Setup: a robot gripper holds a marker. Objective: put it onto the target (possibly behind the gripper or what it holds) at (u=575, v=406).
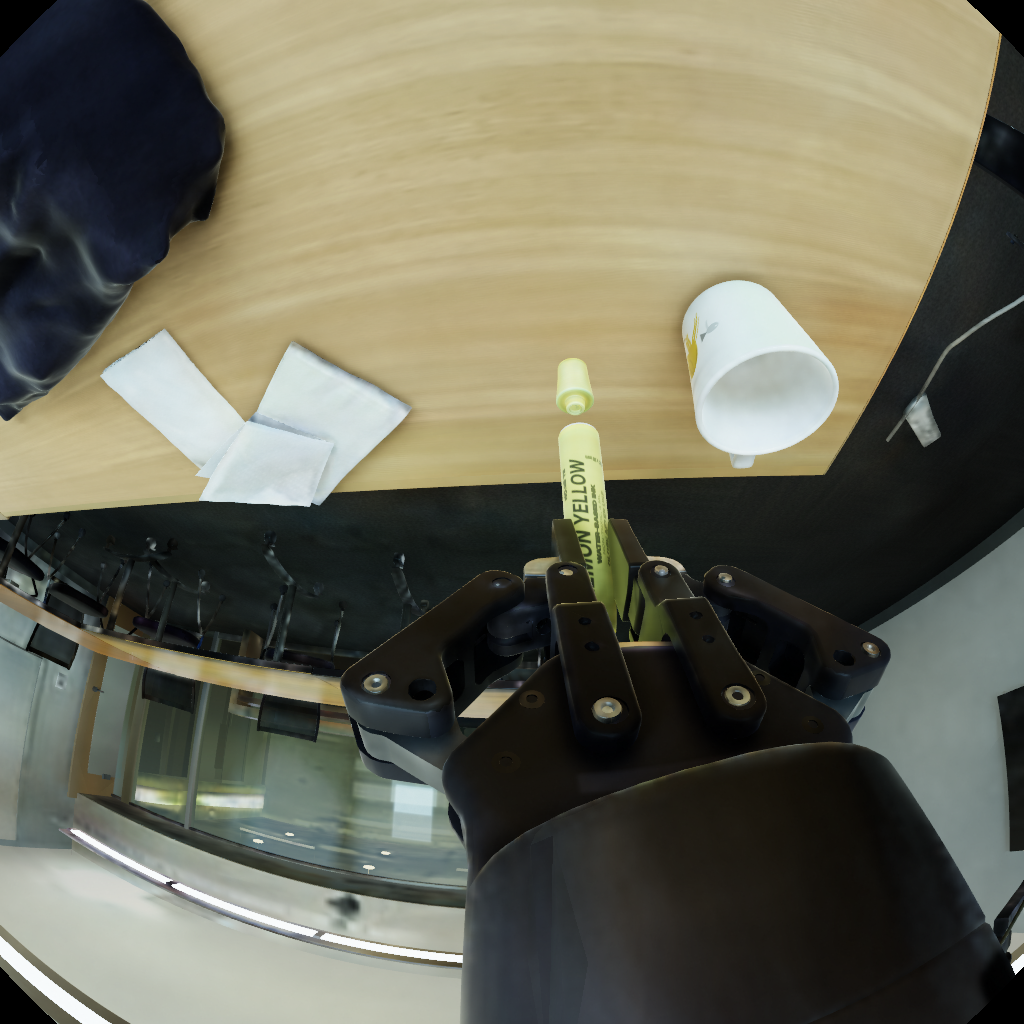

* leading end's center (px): (578, 435)
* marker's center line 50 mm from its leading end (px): (587, 531)
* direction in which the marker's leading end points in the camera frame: [0.01, -0.84, 0.55]
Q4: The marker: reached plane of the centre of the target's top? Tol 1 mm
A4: no
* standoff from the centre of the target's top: 20.6 mm
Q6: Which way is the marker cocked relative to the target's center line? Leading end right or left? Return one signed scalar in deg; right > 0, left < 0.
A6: -1
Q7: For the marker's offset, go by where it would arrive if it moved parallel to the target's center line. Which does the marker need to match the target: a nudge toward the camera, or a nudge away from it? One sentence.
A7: It needs a nudge away from the camera.
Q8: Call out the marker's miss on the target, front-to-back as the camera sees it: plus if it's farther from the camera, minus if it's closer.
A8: -2.5 mm
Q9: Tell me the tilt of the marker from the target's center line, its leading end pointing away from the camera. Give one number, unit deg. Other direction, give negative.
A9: 1
